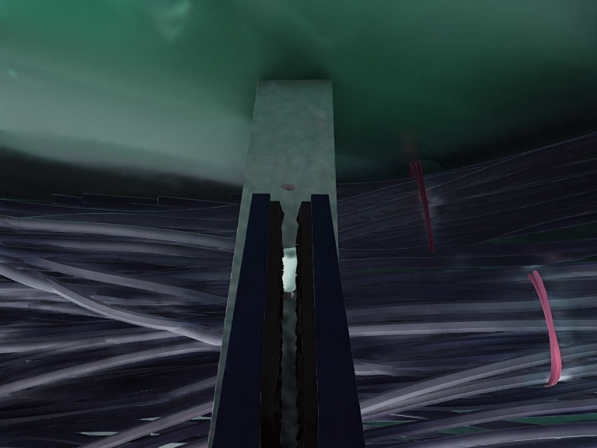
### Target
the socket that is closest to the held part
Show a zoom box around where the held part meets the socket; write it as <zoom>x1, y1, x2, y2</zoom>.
<zoom>250, 210, 350, 310</zoom>
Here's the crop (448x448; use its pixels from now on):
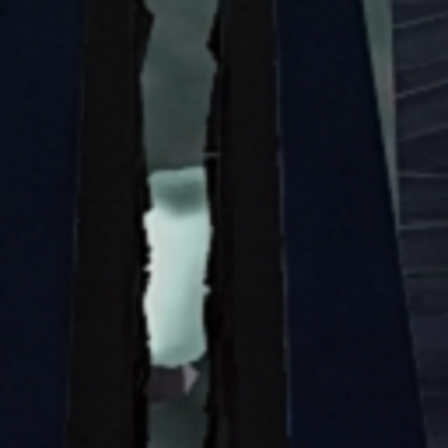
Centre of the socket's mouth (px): (150, 381)
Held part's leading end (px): (171, 366)
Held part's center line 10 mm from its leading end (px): (176, 236)
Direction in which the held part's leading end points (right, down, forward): [-0.04, 0.73, 0.68]
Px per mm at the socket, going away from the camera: 14.4
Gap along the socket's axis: 1.4 mm
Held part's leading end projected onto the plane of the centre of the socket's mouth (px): (172, 383)

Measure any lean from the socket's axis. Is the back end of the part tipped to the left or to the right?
right
